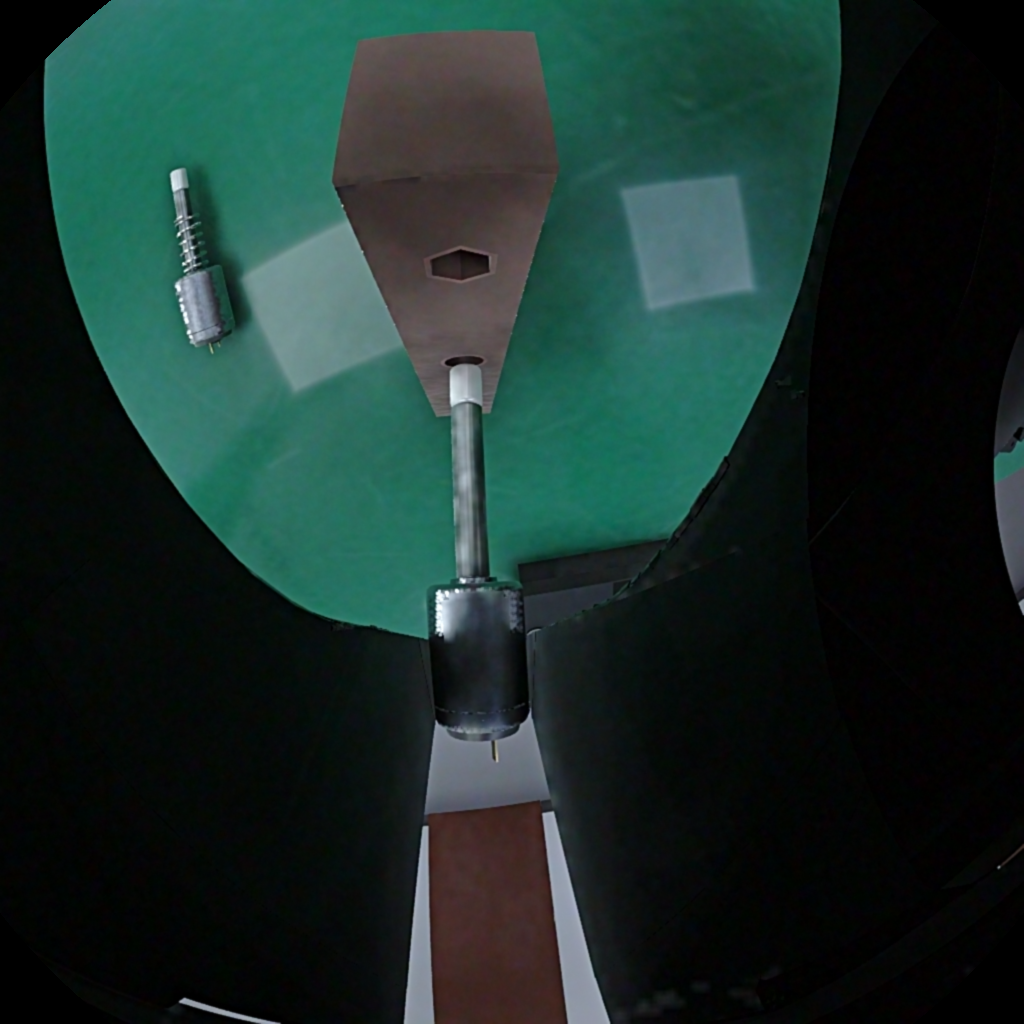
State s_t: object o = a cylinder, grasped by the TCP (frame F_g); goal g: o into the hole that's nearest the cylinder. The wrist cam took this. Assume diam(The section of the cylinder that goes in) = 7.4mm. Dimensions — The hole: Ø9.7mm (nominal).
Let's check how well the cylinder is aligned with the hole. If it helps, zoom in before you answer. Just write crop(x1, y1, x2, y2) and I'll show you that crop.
crop(370, 320, 550, 500)
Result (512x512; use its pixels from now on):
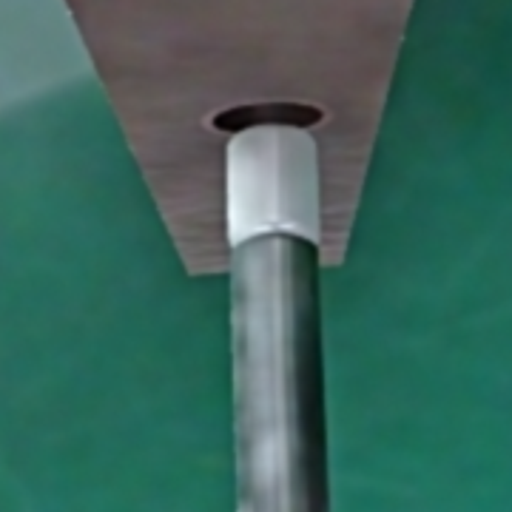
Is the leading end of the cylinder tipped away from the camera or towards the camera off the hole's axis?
Away
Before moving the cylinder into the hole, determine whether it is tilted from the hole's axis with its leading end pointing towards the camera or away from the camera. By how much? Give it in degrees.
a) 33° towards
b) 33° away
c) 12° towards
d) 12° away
d
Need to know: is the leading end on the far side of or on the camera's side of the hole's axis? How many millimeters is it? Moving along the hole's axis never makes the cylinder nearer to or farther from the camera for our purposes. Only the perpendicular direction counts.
Camera's side, 3 mm
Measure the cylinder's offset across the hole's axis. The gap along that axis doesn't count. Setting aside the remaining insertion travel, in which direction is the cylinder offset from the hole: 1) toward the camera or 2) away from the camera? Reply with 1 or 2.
1
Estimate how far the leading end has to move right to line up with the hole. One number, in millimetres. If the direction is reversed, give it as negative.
0
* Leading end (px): (271, 139)
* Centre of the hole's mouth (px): (267, 119)
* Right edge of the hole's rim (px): (323, 115)
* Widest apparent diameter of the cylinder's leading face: 88 px
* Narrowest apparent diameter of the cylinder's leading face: 39 px
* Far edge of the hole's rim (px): (268, 133)
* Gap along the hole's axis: 3 mm
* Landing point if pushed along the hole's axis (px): (270, 108)
